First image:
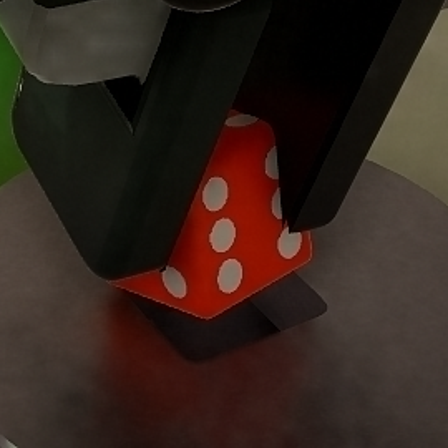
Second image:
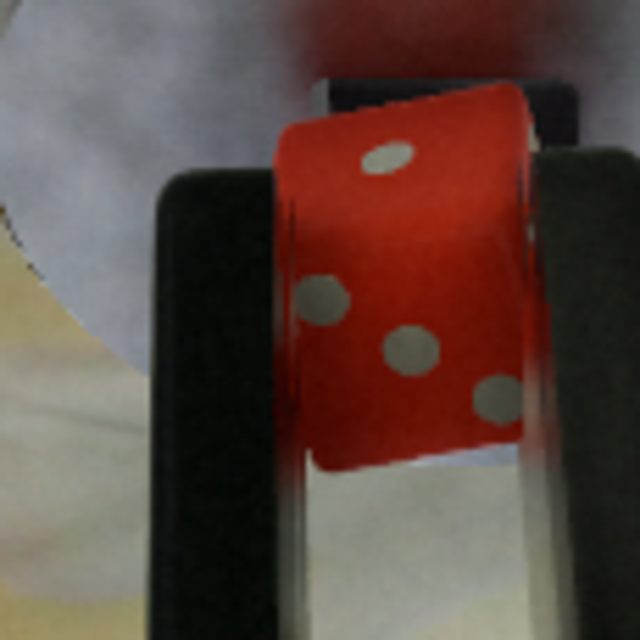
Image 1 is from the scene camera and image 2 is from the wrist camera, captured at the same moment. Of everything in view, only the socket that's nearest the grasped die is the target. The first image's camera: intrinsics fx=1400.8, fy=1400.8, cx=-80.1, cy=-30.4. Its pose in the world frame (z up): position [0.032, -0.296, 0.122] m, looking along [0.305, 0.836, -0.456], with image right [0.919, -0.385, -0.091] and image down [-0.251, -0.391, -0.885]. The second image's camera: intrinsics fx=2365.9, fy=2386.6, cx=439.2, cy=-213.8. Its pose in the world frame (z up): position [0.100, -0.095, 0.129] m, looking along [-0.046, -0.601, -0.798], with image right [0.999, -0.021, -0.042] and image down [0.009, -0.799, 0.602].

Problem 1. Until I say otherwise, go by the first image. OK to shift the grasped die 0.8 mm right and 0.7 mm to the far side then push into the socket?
Not yet. Swing the grasped die's back end 10 degrees right and 13 degrees to the near side, pivoting on its leading end. Roll it 14 degrees clockwise, as seen from its back end. Then make that move, and slide it straight in.

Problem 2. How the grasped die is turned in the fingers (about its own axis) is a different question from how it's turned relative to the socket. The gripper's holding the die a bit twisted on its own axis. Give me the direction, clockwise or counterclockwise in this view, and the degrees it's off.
Counterclockwise, 13°

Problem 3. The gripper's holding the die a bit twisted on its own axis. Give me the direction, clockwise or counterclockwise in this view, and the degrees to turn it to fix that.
Clockwise, 13°

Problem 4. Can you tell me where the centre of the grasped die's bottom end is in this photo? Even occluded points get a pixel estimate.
(207,274)

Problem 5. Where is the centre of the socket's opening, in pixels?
(215,288)

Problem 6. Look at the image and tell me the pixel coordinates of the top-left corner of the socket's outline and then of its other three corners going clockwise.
(102,267), (237,218), (335,310), (189,367)

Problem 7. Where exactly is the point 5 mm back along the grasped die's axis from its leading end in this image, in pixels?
(199,228)

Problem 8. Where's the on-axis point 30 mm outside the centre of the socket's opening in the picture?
(217,29)

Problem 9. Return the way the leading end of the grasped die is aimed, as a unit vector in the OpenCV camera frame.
[0.21, 0.96, 0.20]

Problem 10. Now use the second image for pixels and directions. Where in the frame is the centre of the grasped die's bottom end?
(428,204)

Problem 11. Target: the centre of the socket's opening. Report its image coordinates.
(446,174)

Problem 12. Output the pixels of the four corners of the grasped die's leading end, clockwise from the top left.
(275,118), (521,70), (579,288), (340,332)

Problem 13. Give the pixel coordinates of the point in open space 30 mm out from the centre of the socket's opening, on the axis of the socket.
(423,601)

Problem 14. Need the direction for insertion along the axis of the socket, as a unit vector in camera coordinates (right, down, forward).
[0.04, -0.60, 0.80]

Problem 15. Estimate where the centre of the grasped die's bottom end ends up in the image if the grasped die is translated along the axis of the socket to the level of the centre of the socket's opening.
(430,176)

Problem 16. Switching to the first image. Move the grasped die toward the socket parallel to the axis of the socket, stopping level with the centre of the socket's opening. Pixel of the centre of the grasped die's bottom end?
(207,292)
